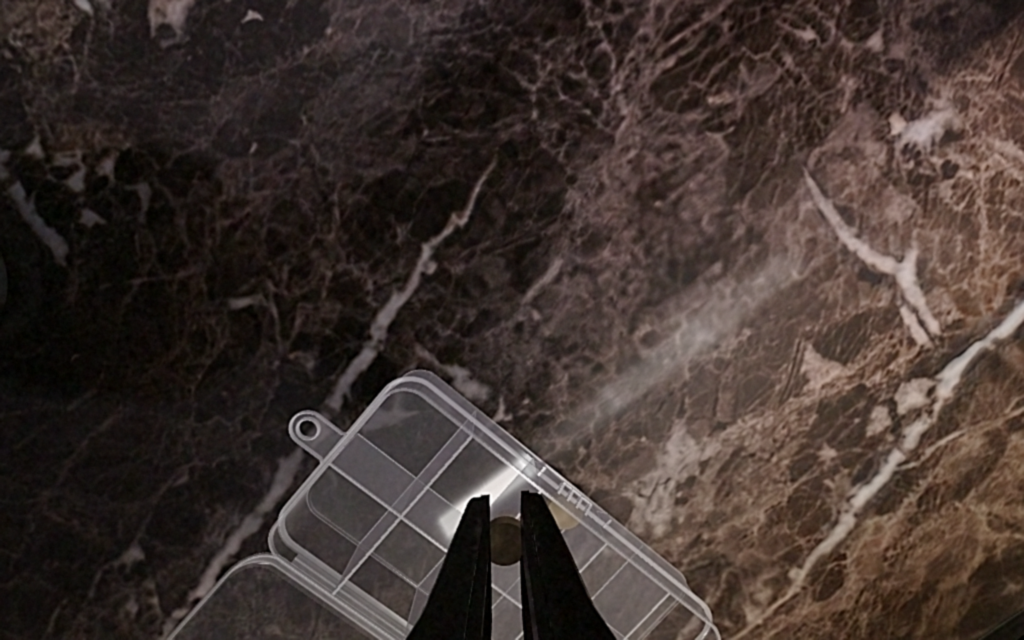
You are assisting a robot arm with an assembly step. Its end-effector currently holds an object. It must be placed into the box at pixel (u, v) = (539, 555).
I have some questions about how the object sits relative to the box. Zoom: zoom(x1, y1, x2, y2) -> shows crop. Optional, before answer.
zoom(320, 280, 680, 640)
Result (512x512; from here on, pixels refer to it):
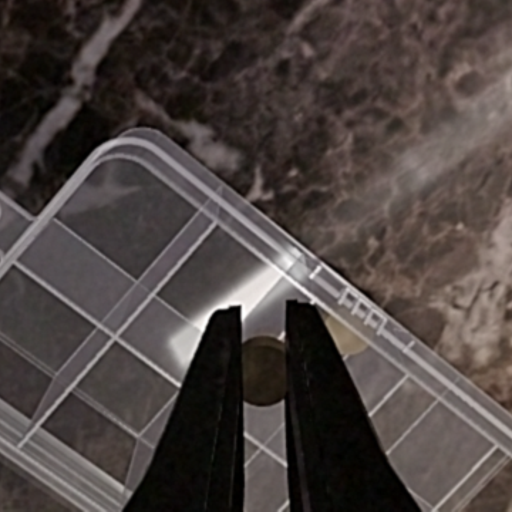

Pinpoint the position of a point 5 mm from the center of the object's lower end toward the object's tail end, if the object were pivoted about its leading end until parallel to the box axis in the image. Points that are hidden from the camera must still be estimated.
[263, 379]

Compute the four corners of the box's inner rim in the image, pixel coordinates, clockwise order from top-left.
[315, 301], [406, 373], [307, 478], [216, 410]

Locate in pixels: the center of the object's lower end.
[262, 360]

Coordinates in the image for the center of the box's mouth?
[311, 392]

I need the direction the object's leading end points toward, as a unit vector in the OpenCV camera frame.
[-0.03, -0.11, 0.99]

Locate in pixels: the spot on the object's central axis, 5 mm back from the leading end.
[263, 379]

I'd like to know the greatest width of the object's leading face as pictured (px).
63

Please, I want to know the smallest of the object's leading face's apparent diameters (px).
58

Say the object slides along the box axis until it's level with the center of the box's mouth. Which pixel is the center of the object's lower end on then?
[262, 345]

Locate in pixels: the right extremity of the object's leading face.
[294, 357]

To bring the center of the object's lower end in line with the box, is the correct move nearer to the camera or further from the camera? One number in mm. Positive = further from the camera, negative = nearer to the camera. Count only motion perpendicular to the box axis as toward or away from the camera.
+11

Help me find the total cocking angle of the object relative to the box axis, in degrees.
1
